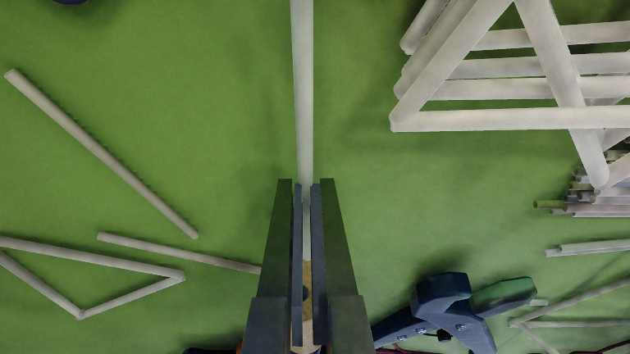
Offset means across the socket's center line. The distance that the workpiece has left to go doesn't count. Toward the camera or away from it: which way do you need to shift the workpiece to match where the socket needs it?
Toward
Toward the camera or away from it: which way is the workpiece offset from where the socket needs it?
Away
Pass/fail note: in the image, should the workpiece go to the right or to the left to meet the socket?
To the left
